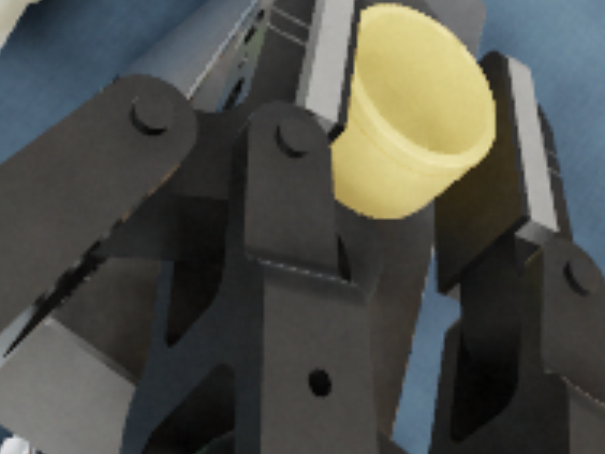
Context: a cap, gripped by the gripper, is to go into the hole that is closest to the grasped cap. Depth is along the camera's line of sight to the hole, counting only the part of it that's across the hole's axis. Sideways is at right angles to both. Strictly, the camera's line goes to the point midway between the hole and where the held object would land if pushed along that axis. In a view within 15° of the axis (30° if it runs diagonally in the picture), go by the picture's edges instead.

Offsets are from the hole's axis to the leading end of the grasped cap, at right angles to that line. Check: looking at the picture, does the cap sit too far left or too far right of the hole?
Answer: Too far left
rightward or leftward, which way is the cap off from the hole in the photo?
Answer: leftward
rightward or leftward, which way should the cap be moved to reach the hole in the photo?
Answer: rightward
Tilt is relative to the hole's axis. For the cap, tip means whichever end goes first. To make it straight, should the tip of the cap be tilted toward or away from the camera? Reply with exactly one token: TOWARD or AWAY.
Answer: TOWARD
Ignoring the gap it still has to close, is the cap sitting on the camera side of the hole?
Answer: No
